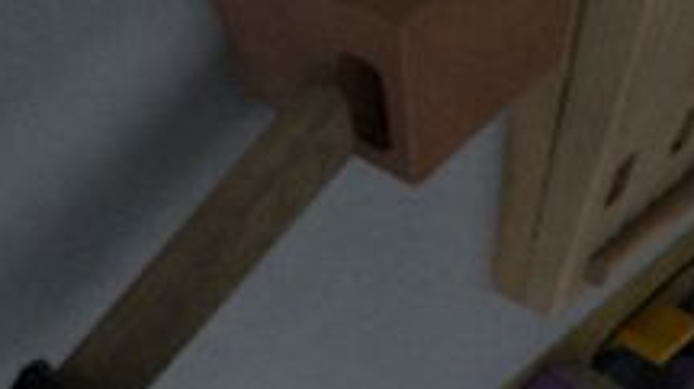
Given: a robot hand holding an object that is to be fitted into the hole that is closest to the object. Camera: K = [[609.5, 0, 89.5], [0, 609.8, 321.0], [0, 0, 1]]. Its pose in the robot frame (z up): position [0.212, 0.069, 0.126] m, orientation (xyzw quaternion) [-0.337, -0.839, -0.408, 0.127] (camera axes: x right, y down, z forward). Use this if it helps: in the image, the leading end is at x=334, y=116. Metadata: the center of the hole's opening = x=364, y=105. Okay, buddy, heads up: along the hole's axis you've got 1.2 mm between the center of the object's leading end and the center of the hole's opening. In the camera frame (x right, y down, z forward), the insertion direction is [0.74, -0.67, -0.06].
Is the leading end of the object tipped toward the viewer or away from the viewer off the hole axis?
away
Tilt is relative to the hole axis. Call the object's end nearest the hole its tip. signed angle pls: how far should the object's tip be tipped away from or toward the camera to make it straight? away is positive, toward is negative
-2°
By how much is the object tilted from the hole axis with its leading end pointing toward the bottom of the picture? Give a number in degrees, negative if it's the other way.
-7
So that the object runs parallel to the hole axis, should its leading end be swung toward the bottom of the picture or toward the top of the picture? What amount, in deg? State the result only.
down, 7°
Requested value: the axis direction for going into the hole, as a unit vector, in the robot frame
[-1.00, 0.00, 0.00]
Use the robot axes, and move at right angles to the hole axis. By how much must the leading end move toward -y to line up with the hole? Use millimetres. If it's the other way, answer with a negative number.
6.8
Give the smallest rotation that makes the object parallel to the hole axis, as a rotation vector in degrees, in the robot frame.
[0, 7, -3]
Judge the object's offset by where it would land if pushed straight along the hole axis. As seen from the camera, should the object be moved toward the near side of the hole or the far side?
near
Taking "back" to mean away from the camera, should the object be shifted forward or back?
forward
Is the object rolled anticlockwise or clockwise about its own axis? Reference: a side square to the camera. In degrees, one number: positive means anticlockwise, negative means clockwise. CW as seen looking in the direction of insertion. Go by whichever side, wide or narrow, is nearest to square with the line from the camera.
32
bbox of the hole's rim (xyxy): [337, 53, 391, 152]
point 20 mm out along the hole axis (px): x=291, y=171
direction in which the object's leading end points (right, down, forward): [0.66, -0.75, -0.02]
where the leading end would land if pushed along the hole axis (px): x=338, y=112
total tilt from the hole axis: 7°
